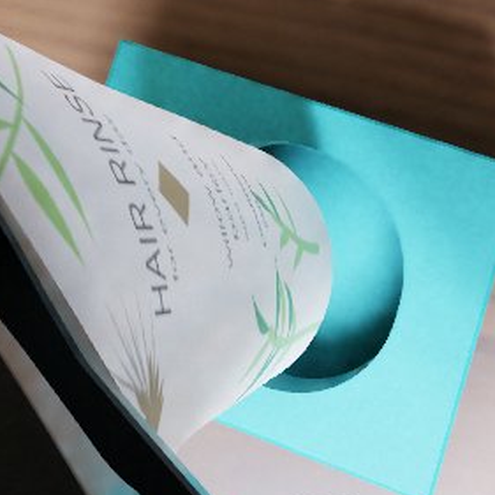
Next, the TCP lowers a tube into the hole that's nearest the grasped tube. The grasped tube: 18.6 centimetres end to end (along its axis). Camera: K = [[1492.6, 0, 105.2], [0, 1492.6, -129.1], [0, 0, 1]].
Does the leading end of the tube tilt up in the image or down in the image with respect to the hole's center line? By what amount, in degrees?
Down, 4.0 degrees
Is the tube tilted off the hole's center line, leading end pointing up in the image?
No
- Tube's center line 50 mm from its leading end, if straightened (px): (157, 279)
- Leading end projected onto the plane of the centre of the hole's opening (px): (232, 258)
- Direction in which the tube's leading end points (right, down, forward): [0.29, 0.26, 0.92]
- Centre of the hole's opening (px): (284, 264)
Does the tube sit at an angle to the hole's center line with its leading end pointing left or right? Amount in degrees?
Right, 2.0 degrees
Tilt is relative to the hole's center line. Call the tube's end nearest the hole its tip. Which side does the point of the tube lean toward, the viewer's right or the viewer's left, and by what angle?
The viewer's right, 2.0°
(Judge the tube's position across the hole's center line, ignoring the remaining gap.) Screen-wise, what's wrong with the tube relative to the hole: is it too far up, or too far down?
It's too far up on the screen.
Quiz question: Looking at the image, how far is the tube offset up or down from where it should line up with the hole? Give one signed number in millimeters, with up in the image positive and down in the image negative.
+1.2 mm
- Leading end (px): (213, 263)
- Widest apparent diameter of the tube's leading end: 250 px
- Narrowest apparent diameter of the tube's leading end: 234 px
